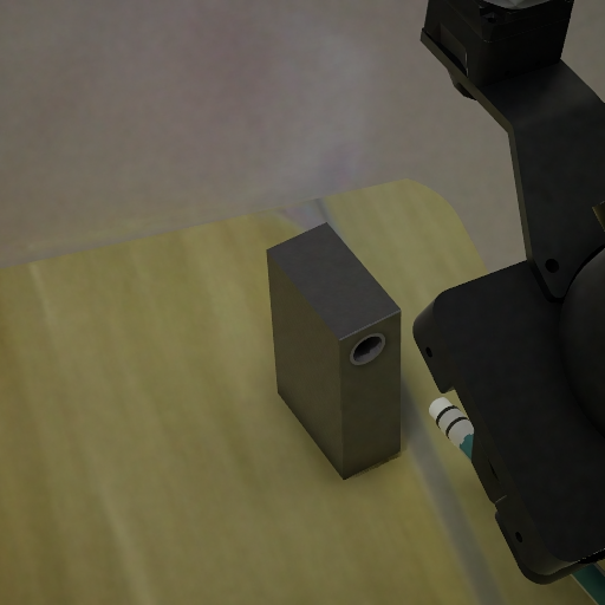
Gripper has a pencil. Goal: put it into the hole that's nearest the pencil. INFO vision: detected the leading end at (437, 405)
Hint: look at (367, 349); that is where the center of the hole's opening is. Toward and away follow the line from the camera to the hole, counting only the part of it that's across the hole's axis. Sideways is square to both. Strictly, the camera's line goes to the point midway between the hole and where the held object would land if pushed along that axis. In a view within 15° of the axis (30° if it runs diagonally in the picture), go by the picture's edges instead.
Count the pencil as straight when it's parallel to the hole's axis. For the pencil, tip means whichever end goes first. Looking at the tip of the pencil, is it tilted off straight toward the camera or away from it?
Away

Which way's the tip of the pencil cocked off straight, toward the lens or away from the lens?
Away

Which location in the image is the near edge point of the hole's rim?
(361, 342)

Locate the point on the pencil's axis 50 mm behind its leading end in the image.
(538, 518)

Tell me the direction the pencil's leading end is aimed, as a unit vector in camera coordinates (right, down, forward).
[-0.50, -0.58, 0.64]

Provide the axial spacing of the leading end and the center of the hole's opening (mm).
29.9 mm

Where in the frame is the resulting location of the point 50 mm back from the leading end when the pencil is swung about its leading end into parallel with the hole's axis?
(538, 527)

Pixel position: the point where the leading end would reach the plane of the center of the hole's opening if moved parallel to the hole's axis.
(381, 338)

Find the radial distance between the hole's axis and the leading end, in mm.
5.3 mm
